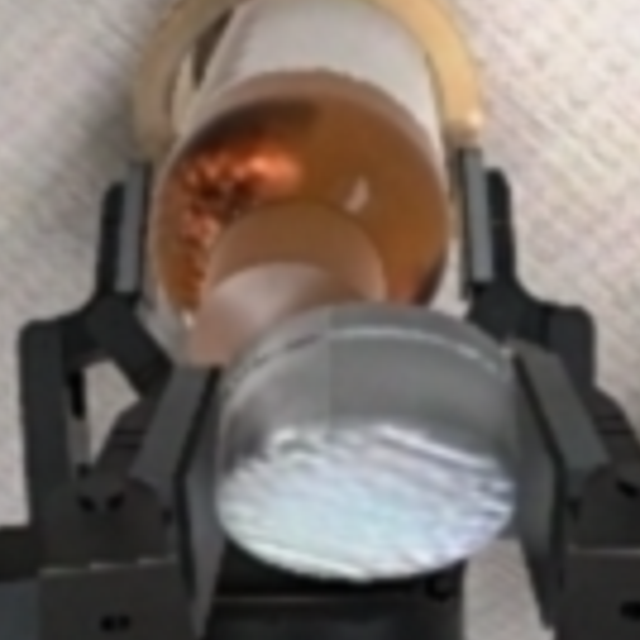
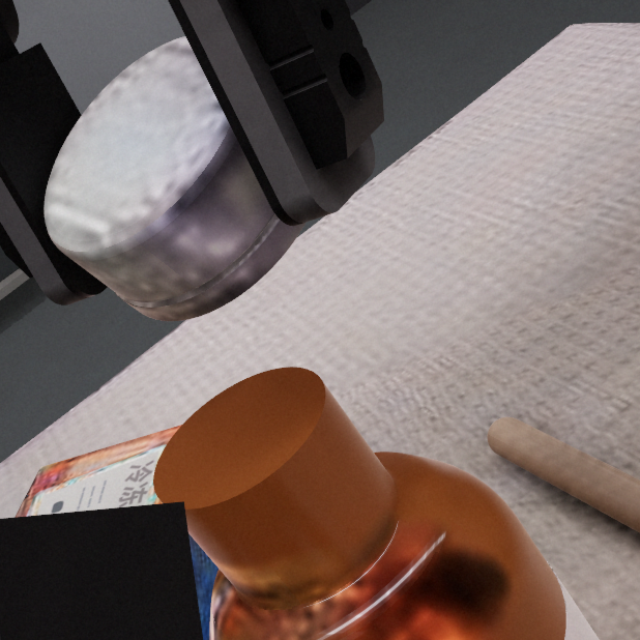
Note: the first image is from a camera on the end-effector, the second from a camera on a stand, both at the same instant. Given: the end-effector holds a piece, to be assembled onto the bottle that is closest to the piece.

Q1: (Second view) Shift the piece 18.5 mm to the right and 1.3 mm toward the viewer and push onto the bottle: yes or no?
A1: No. That move goes the wrong way. Tilt the piece's rear end 13° to the right and 15° away from the viewer, pivoting on its leading end. Move the piece 18.5 mm to the left and 1.3 mm toward the viewer. Then guide it straight on.
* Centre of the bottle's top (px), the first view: [286, 351]
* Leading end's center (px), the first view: [368, 396]
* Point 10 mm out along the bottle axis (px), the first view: [284, 382]
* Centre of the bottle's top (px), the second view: [237, 434]
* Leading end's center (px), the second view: [220, 209]
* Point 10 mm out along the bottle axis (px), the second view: [206, 391]
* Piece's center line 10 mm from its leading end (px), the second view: [178, 172]
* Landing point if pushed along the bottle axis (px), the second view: [325, 369]
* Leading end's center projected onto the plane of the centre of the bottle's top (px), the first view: [362, 282]

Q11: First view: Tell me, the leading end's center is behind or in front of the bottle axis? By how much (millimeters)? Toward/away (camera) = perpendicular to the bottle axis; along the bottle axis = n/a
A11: In front, 13.6 mm

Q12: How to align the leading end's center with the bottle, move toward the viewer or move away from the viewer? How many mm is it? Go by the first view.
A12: Away, 13.6 mm
